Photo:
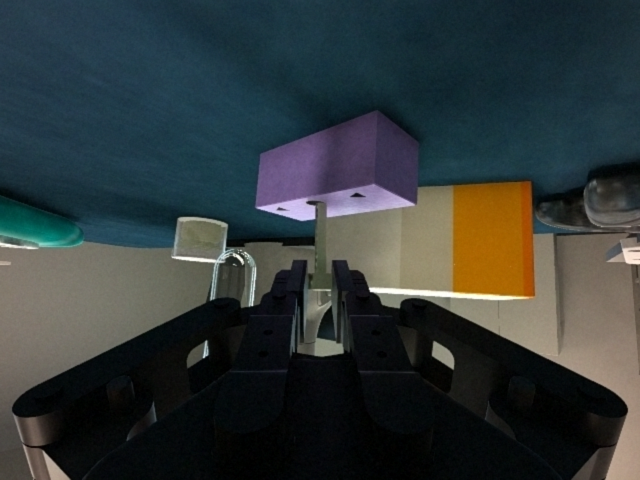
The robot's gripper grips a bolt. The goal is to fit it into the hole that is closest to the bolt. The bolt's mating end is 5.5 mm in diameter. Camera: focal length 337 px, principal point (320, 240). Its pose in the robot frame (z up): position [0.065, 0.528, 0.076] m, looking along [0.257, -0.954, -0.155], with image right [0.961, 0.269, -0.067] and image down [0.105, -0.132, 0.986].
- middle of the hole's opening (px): (315, 203)
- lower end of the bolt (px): (321, 203)
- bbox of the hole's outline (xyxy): [306, 200, 325, 205]
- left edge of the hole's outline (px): (305, 202)
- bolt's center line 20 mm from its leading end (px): (320, 244)
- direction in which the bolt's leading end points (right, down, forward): [0.01, -0.98, 0.19]
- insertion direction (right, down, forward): [0.07, -0.99, 0.16]
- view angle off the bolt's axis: 73.0°
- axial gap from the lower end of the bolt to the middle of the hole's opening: 0.9 mm
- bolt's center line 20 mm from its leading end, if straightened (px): (318, 244)
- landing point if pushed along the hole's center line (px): (321, 202)

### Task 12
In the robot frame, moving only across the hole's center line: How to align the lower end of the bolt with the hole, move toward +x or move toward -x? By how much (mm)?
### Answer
2.0 mm -x

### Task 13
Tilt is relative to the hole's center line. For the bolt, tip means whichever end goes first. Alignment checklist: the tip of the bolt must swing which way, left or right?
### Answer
right

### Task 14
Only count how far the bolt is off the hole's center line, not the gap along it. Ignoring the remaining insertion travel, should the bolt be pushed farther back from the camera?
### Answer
Yes.

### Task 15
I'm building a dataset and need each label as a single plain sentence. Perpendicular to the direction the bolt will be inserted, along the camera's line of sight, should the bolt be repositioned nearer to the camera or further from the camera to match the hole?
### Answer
It should be repositioned further from the camera.

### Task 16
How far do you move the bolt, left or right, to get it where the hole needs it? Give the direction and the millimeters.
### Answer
2.8 mm left

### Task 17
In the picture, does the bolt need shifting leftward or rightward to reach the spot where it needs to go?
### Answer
It needs shifting leftward.

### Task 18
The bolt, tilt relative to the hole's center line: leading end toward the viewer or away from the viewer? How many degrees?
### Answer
2.0° away

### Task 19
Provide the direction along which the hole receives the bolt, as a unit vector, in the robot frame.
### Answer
[0.00, 0.00, -1.00]

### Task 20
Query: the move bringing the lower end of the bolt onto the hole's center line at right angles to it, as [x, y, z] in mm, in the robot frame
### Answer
[-2.0, -3.4, 0.0]
